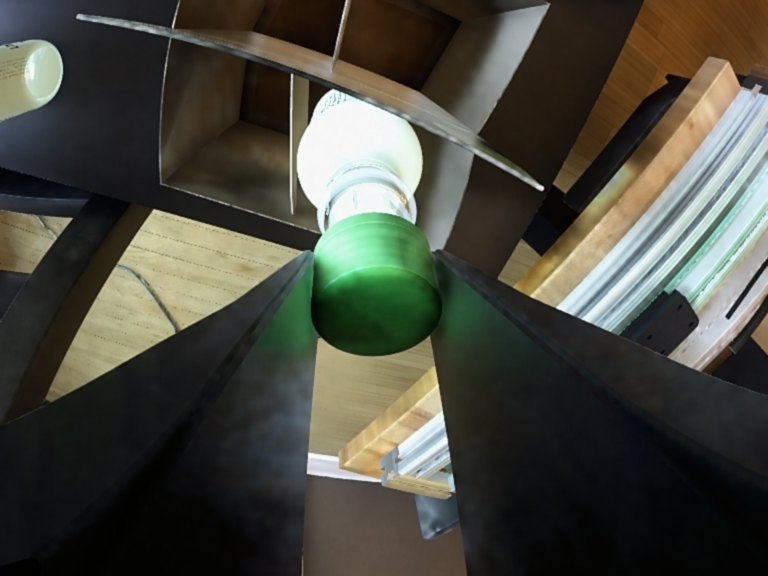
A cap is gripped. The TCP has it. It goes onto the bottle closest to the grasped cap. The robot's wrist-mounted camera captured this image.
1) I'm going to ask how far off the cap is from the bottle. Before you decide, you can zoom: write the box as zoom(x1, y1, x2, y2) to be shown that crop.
zoom(260, 210, 440, 390)
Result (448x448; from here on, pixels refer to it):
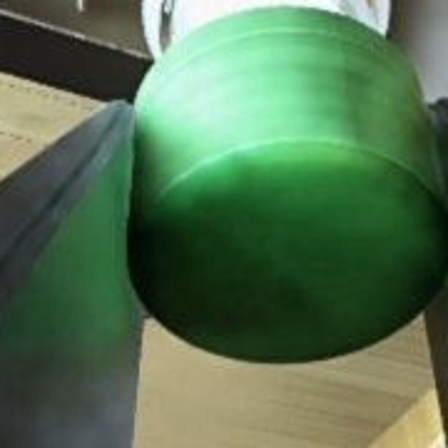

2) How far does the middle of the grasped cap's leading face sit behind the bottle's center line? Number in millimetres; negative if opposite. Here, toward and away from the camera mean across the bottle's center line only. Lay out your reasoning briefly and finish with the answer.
Leading end at (280, 129), bottle at (278, 95)
Gap along the axis ≈ 4.8 mm
Pushed straight on, it lands at (276, 102)
Its miss has a component of 6.9 px away from the viewer
Scale that way ≈ 9.63 px/mm
Offset = 6.9 / 9.63 = 0.7 mm
Answer: 0.7

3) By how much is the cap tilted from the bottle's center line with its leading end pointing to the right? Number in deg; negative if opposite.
2

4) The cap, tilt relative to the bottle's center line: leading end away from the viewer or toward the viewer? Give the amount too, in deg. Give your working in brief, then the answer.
If it were straight, the cap would be seen about 31° from end-on
It's seen about 39° from end-on
Its rear end leans 39 - 31 = 8° away from the viewer, so its leading end points toward the viewer
Answer: 8° toward
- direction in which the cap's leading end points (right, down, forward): [-0.08, -0.68, 0.73]
